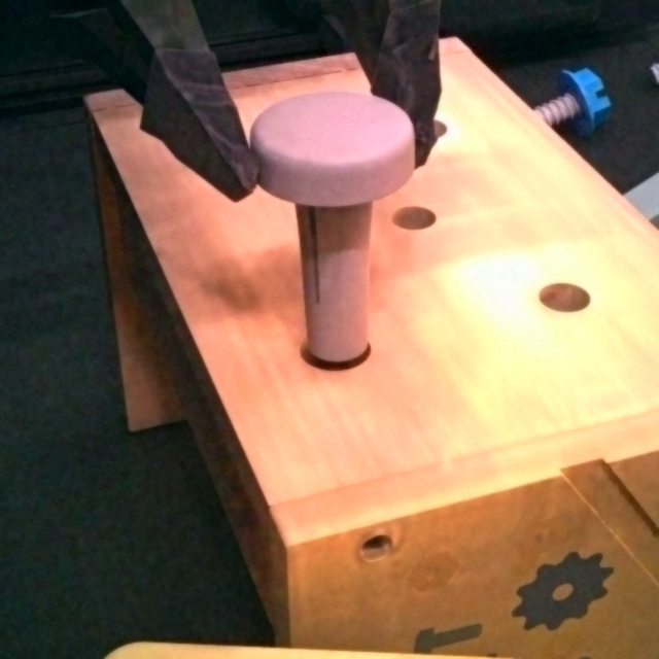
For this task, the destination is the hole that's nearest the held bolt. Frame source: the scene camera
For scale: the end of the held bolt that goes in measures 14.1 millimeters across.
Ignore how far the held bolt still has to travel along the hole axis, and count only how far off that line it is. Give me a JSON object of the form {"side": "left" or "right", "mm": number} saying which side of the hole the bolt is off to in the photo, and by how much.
{"side": "right", "mm": 1}
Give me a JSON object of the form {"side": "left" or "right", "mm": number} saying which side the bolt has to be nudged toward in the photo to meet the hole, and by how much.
{"side": "left", "mm": 1}
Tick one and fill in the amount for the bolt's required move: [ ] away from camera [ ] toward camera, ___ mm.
Away from camera, 2 mm
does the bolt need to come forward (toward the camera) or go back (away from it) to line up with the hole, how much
back, 2 mm
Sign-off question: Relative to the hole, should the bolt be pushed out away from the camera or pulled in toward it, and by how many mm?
Out away from the camera, 2 mm
